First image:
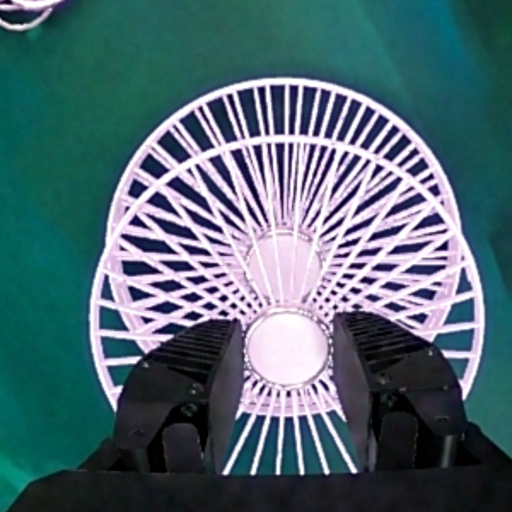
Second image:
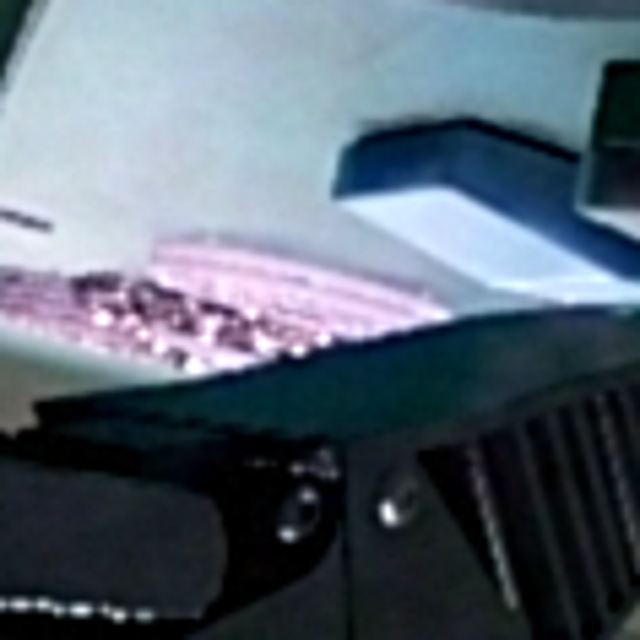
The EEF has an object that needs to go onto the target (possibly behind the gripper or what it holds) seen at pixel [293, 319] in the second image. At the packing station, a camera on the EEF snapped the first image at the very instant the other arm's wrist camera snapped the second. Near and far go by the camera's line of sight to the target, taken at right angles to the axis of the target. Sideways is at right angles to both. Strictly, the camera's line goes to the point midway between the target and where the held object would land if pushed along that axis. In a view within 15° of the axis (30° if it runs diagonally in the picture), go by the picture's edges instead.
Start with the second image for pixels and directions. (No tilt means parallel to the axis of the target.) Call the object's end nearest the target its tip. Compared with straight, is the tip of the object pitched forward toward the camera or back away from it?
The tip is pitched forward toward the camera.

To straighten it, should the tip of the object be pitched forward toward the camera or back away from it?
The tip should be pitched back away from the camera.

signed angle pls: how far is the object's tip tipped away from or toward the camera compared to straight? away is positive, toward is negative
-4°

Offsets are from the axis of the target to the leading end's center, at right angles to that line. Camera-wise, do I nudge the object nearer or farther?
farther

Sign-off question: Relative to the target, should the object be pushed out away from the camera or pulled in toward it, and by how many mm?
Out away from the camera, 15.5 mm

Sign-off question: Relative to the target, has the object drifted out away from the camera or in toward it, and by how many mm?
In toward the camera, 15.5 mm

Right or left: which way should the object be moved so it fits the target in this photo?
left

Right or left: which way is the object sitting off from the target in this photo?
right

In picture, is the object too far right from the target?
Yes

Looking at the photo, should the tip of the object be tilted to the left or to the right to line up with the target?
To the left.

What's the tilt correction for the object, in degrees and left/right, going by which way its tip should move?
3° left

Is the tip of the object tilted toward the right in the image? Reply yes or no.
yes
